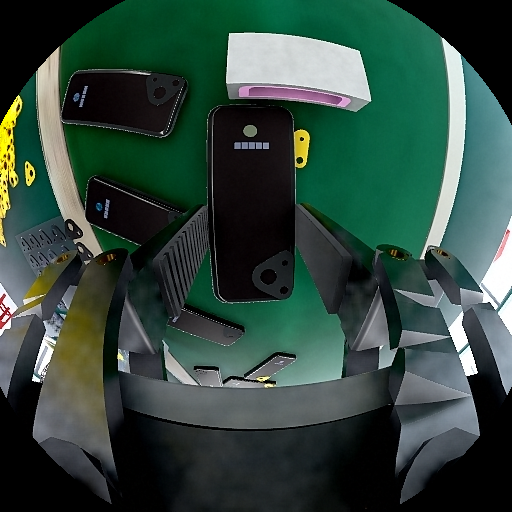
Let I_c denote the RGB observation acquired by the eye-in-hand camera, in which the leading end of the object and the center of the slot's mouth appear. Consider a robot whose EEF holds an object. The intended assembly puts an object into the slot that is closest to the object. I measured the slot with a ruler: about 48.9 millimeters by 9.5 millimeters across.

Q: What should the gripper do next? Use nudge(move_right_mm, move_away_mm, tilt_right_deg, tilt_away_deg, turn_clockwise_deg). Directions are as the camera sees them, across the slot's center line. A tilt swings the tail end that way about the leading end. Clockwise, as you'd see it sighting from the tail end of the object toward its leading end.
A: nudge(25.1, -11.5, 0, 1, -3)

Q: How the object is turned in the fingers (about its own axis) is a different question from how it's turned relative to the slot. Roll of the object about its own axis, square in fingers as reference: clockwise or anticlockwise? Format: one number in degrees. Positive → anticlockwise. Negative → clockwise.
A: -4

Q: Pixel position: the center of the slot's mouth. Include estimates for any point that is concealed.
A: [297, 94]

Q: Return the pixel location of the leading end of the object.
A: [250, 105]

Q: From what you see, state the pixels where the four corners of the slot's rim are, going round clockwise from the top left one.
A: [248, 86], [344, 97], [337, 104], [248, 95]

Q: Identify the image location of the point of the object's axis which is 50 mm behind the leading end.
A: [251, 189]

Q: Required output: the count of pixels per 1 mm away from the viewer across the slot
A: 0.9

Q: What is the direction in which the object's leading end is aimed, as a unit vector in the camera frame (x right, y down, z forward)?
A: [-0.02, -0.97, -0.25]

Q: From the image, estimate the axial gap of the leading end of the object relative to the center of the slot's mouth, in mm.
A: 1 mm
